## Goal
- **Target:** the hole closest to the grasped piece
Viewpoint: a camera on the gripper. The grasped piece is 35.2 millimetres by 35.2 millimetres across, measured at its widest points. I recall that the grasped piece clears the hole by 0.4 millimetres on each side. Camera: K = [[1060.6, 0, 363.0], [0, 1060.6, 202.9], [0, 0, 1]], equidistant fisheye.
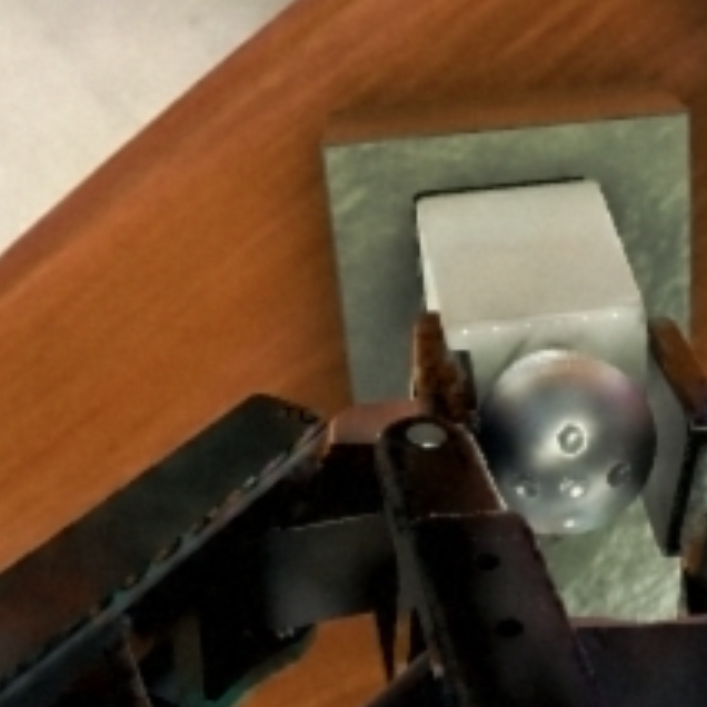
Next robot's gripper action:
It's lined up and straight, so guide it straight in.
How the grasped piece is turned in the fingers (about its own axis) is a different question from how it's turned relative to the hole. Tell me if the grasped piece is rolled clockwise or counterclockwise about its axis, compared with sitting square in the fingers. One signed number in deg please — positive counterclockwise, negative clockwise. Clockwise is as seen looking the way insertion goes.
8
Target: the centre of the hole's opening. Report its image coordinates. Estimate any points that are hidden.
(510, 271)
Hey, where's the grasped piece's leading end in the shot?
(513, 273)
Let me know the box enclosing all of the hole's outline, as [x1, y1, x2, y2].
[410, 174, 603, 362]
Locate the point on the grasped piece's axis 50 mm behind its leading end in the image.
(546, 387)
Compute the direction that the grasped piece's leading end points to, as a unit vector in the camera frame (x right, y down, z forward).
[0.03, -0.28, 0.96]
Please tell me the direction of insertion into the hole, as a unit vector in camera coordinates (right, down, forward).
[0.03, -0.31, 0.95]
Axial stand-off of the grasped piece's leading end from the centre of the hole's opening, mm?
0.7 mm
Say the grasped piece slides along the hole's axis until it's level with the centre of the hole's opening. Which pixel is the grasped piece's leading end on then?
(513, 272)
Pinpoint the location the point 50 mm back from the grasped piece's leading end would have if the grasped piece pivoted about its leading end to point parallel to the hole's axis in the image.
(547, 394)
